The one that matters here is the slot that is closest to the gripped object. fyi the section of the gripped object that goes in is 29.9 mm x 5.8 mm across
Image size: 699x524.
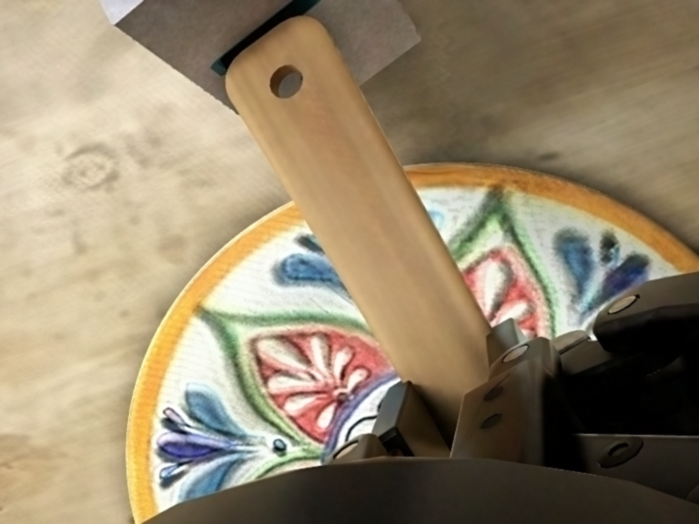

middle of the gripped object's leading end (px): (265,41)
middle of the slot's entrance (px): (267,31)
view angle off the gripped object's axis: 59.1°
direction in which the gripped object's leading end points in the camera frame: [-0.47, -0.85, 0.23]
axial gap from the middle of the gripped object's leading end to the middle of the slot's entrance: 2.1 mm
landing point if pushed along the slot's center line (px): (261,35)
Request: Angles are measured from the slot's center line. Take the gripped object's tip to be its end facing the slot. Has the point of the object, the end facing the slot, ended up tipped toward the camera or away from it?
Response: Toward the camera
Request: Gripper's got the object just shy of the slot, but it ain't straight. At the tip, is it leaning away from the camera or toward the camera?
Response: Toward
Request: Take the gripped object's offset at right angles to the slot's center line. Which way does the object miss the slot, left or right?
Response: left
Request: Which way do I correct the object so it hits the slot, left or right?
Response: right
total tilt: 6.6°
